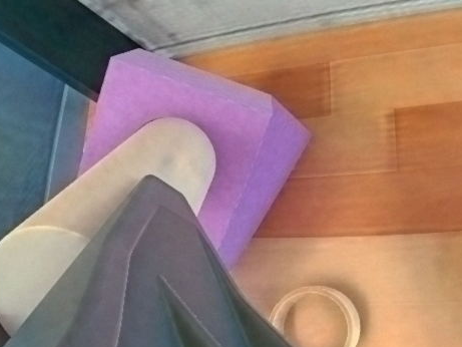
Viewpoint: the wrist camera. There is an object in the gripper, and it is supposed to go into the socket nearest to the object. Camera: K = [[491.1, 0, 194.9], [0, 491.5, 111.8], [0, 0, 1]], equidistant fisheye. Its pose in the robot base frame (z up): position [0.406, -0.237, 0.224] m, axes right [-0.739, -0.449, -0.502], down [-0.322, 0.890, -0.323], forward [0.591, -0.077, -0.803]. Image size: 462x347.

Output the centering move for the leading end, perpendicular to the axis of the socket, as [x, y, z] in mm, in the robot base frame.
[0.9, 1.5, 0.0]
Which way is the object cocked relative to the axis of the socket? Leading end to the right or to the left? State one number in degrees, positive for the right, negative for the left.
1
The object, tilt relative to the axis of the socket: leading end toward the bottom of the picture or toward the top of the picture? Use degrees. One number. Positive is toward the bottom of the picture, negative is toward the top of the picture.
1
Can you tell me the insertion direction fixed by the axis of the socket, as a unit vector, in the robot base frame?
[0.54, -0.32, -0.78]
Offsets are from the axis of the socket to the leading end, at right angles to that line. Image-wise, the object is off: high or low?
High
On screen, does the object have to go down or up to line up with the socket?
Down
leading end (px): (172, 160)
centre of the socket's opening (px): (169, 161)
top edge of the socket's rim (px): (168, 117)
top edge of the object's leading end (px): (171, 116)
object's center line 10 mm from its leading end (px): (165, 168)
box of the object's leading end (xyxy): [129, 116, 216, 201]
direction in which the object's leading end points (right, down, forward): [0.16, -0.18, 0.97]
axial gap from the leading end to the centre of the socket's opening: 2 mm
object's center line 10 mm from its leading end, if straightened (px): (166, 169)
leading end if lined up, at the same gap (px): (168, 163)
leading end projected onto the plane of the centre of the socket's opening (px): (173, 158)
